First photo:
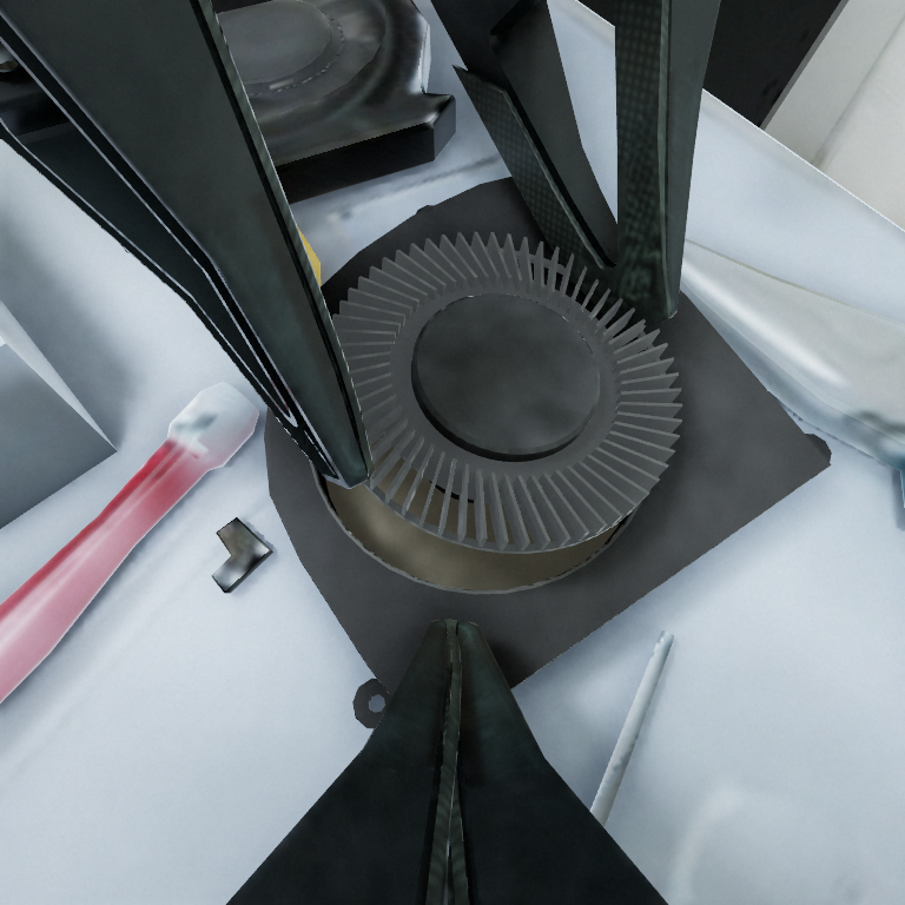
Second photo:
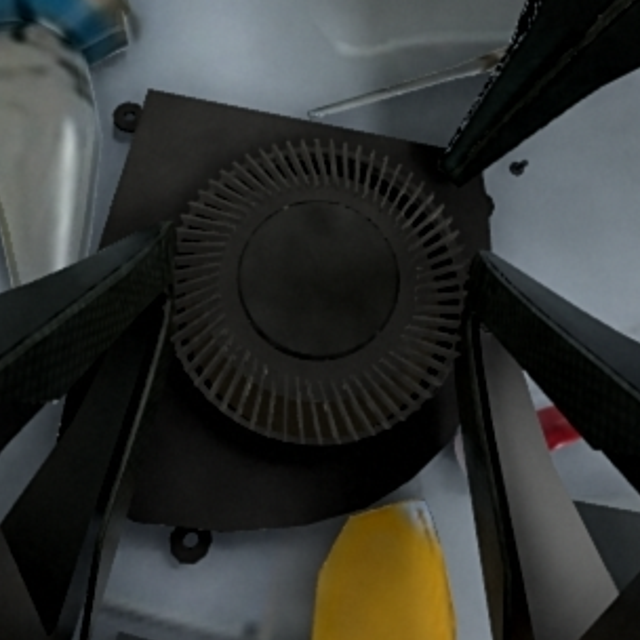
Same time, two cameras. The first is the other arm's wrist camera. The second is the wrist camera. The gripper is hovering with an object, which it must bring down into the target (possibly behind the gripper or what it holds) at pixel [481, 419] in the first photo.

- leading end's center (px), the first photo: [501, 384]
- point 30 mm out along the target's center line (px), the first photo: [489, 324]
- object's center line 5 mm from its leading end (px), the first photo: [508, 367]
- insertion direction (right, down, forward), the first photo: [0.00, 0.39, 0.92]
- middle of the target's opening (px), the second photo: [328, 289]
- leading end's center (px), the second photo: [317, 281]
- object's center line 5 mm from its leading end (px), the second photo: [318, 274]
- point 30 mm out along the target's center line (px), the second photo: [371, 253]
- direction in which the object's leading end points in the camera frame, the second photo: [-0.05, 0.38, 0.92]
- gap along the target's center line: 8 mm
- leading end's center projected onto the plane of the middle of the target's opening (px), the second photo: [309, 289]
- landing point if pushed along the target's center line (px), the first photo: [498, 406]

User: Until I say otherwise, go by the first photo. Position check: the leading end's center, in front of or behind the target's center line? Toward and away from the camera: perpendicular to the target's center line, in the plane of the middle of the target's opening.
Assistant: behind

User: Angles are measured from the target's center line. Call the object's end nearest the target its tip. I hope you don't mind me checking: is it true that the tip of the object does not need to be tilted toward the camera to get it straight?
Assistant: Yes

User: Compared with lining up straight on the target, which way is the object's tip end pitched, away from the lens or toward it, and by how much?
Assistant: Toward the lens, 5°

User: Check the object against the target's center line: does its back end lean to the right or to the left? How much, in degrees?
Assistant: right, 8 degrees

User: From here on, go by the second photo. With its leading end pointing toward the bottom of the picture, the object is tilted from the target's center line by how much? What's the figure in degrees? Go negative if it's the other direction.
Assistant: 2

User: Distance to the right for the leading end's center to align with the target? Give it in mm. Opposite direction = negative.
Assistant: 4
